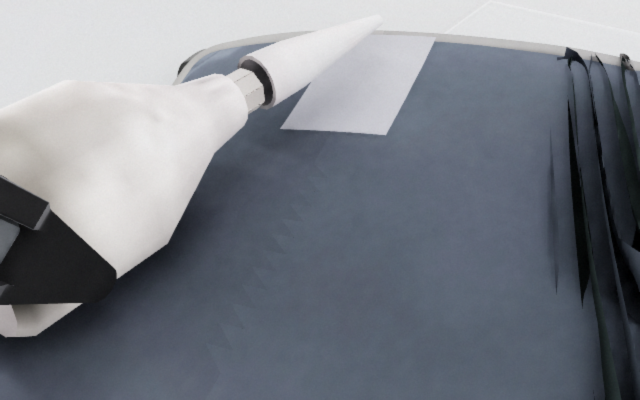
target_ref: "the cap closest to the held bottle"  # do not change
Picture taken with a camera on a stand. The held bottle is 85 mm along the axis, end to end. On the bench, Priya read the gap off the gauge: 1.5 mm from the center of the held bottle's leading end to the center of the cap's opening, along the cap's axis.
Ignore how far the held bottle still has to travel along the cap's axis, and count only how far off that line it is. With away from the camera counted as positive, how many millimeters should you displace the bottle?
-2 mm

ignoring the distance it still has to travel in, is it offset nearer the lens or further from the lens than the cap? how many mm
further from the lens, 2 mm

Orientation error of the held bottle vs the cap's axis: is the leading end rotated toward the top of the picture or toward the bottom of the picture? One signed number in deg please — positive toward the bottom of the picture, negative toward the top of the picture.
-2

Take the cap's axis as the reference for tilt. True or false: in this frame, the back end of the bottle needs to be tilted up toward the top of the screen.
True

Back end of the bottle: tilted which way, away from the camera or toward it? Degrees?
Toward the camera, 6°

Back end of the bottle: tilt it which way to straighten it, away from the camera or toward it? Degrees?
Away from the camera, 6°

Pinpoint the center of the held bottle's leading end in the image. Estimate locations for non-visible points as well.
(249, 88)

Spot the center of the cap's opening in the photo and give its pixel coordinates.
(256, 82)

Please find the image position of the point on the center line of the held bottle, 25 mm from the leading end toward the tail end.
(180, 127)

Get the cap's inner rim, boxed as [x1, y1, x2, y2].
[240, 59, 273, 105]

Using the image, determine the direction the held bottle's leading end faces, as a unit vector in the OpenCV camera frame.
[0.62, -0.49, 0.61]

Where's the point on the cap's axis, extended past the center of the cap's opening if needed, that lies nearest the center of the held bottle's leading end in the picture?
(252, 85)

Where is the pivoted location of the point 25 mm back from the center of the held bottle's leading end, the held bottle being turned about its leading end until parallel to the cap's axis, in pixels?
(174, 126)

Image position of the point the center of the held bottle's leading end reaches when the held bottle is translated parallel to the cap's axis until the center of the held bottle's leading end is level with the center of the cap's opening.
(253, 86)
